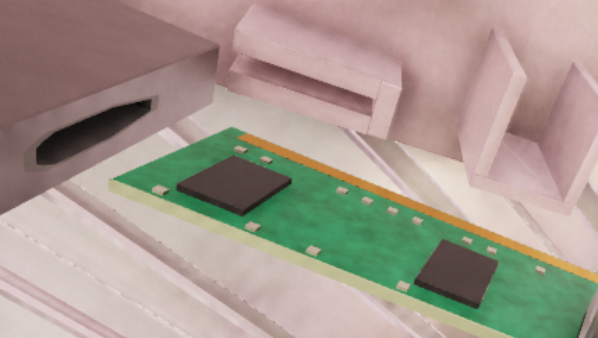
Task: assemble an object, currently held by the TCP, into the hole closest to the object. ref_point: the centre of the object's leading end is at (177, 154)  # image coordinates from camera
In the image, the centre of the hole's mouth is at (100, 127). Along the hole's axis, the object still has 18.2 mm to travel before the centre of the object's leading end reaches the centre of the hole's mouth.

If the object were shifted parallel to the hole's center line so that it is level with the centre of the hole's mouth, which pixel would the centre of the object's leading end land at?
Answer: (39, 100)
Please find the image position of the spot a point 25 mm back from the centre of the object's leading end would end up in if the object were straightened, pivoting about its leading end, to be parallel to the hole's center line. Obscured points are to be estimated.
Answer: (351, 222)
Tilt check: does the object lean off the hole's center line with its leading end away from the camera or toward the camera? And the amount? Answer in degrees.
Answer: Away, 7.1°
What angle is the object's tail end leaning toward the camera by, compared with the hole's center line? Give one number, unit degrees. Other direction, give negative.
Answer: 7.1
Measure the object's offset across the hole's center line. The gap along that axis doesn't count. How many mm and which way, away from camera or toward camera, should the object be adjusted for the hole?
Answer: 15.3 mm away from the camera.
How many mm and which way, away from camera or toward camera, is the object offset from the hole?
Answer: 15.3 mm toward the camera.
